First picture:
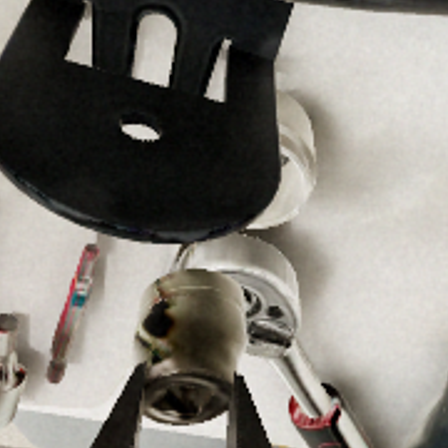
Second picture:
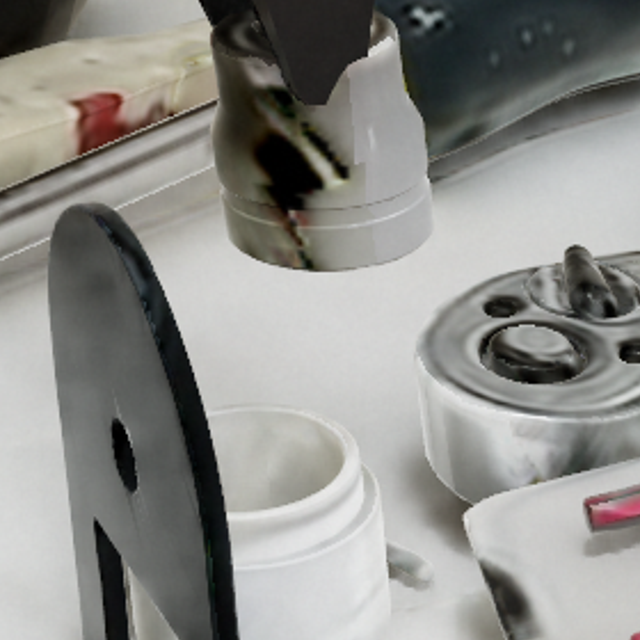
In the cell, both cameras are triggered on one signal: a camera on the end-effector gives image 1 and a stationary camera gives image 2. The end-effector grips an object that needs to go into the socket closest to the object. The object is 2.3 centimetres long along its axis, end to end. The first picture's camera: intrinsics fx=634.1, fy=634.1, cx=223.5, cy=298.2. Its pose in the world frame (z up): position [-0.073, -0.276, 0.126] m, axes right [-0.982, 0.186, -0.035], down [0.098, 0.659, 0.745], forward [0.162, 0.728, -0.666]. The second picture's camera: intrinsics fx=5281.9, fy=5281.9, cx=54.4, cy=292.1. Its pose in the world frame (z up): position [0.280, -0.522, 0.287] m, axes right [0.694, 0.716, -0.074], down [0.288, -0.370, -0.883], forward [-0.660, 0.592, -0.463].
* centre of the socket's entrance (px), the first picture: (254, 186)
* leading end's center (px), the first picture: (192, 302)
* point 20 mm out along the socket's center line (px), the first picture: (254, 252)
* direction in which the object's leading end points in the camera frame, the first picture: [0.02, -0.74, 0.67]
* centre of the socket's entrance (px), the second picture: (245, 459)
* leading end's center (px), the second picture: (330, 232)
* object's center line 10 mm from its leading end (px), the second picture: (323, 142)
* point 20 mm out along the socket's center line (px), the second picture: (233, 287)
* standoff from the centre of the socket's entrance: 29.1 mm
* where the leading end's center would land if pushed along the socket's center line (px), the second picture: (344, 486)
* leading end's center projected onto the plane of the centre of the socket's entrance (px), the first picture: (201, 201)
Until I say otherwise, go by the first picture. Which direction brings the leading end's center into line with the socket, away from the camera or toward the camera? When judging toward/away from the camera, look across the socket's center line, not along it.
toward
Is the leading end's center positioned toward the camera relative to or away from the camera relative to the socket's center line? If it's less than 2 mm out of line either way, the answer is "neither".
away
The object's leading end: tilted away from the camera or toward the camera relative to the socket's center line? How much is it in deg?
1° away
